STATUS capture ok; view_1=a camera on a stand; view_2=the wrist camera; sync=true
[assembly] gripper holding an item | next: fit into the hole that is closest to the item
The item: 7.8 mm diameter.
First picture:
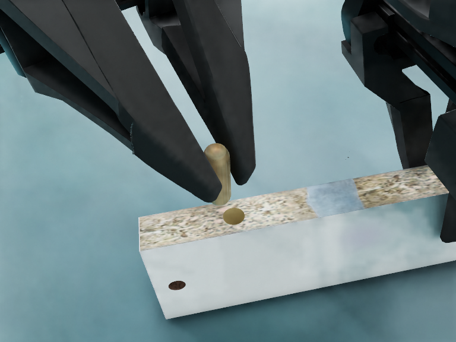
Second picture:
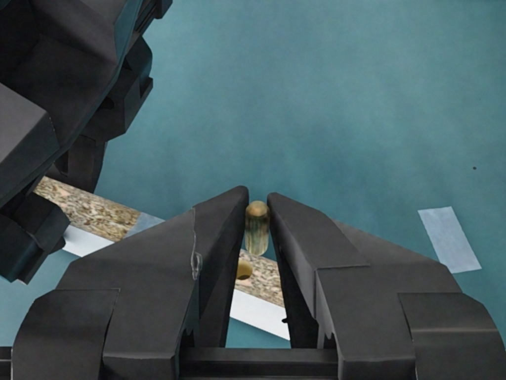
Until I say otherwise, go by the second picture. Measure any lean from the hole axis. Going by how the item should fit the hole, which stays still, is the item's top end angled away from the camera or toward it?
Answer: The top end is angled 8 degrees away from the camera.
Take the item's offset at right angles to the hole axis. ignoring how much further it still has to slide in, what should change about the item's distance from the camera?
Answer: make it closer
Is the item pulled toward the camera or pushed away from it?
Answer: pushed
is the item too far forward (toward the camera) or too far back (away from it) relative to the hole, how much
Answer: too far back, 1.1 mm
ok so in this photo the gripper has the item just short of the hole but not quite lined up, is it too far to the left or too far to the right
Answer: too far to the right
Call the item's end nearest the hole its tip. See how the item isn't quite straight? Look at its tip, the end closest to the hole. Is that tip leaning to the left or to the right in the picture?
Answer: Left
